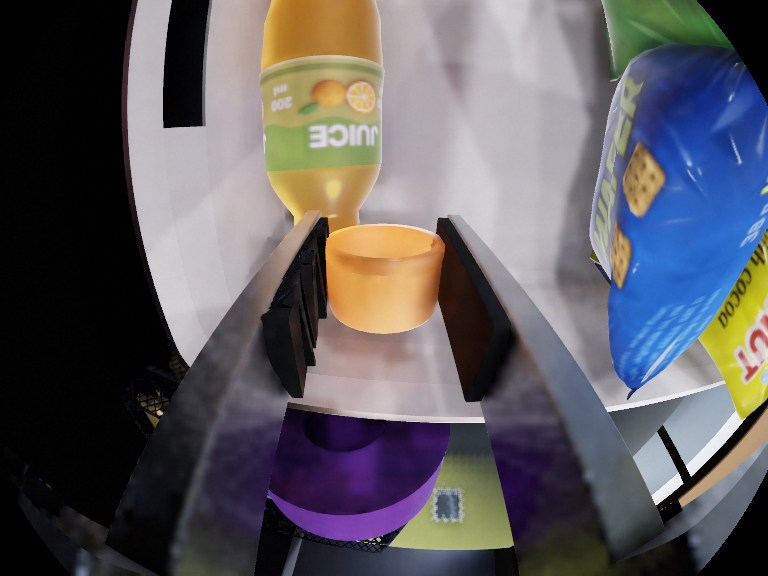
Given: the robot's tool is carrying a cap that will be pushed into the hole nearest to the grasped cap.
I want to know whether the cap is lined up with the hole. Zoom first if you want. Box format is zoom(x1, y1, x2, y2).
zoom(190, 180, 570, 560)
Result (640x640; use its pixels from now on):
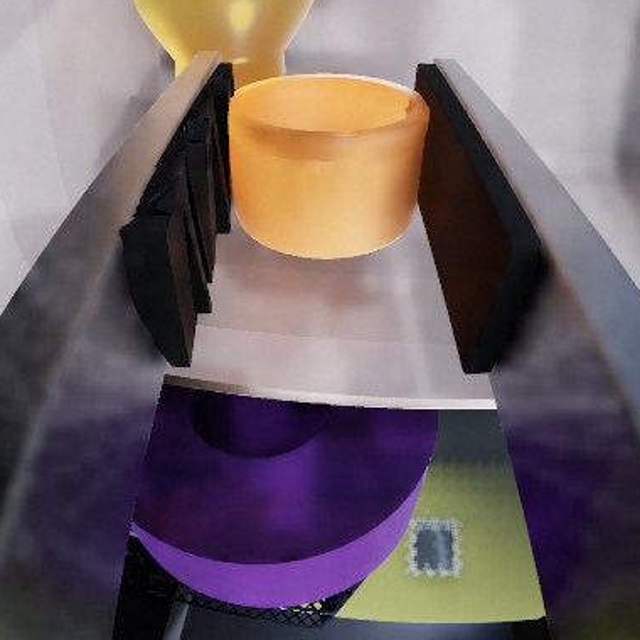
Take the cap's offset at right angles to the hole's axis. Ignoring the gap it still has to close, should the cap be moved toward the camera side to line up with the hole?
Yes
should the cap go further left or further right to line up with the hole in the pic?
further left
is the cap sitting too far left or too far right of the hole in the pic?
too far right
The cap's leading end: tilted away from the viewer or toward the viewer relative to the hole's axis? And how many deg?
Away, 1°
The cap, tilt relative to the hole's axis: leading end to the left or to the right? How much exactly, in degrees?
0°
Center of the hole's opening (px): x=258, y=397
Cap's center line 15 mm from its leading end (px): x=326, y=125
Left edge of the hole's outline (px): x=185, y=397
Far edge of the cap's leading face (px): x=317, y=170
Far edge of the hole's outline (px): x=258, y=345
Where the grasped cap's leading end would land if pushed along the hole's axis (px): x=323, y=386
